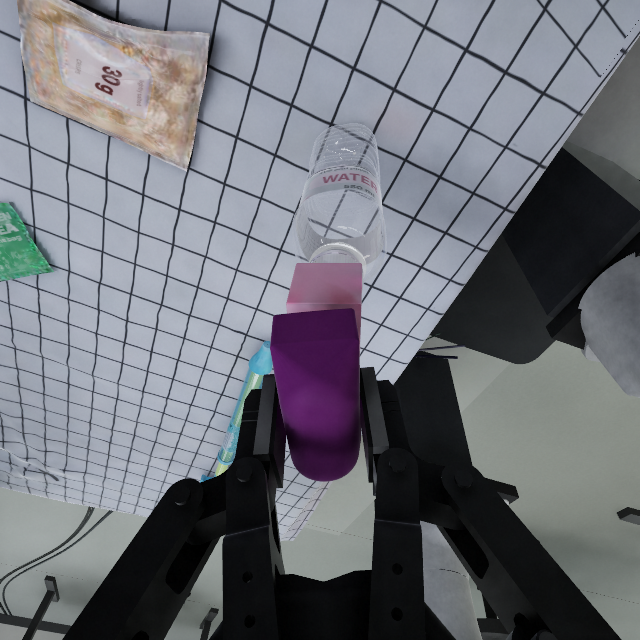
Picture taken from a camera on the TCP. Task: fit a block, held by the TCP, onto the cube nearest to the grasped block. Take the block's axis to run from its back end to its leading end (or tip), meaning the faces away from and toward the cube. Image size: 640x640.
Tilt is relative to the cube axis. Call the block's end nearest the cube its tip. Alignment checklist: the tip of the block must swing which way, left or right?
right
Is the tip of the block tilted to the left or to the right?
The tip is tilted to the left.
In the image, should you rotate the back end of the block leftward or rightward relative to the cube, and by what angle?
Leftward, 5.7°
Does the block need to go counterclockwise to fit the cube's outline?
No
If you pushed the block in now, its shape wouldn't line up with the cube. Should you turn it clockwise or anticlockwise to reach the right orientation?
Turn it clockwise.
